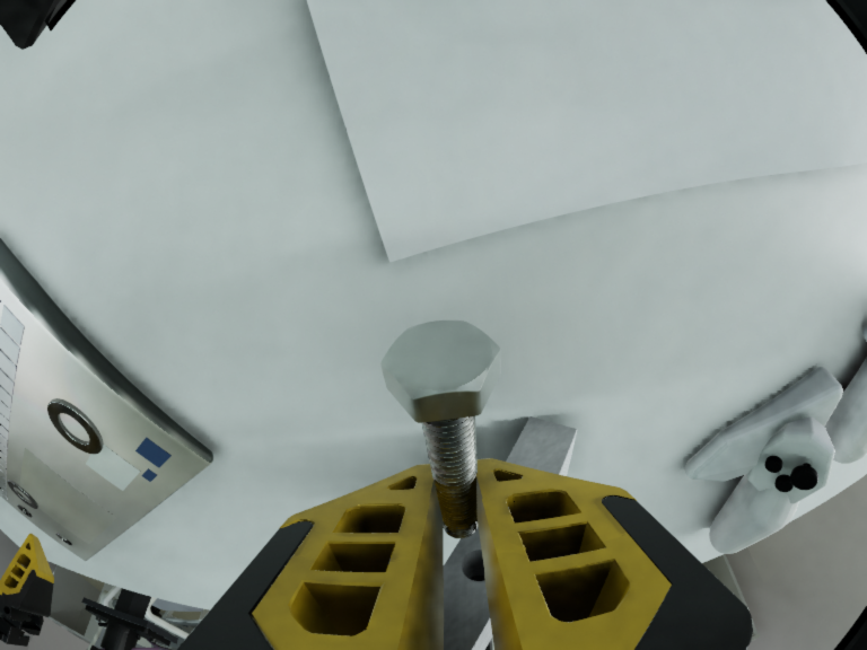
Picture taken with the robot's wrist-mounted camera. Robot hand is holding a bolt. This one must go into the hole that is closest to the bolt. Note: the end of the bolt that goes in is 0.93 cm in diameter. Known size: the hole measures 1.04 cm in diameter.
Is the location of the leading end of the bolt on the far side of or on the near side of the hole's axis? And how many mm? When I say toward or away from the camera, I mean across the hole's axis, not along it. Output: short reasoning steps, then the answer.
Leading end at (461, 524), hole at (479, 565)
Gap along the axis ≈ 15.9 mm
Pushed straight in, it lands at (462, 550)
Its miss has a component of 15.7 px to the far side
Scale that way ≈ 2.97 px/mm
Offset = 15.7 / 2.97 = 5.3 mm
Answer: 5.3 mm to the far side

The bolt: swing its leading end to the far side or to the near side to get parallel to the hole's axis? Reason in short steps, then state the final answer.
If it were straight, the bolt would be seen about 30° from end-on
It's seen about 24° from end-on
Its rear end leans 30 - 24 = 6° to the near side, so its leading end points to the far side
Answer: near side
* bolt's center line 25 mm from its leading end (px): (455, 478)
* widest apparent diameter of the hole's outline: 37 px
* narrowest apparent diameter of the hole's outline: 31 px
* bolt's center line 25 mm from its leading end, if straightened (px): (456, 467)
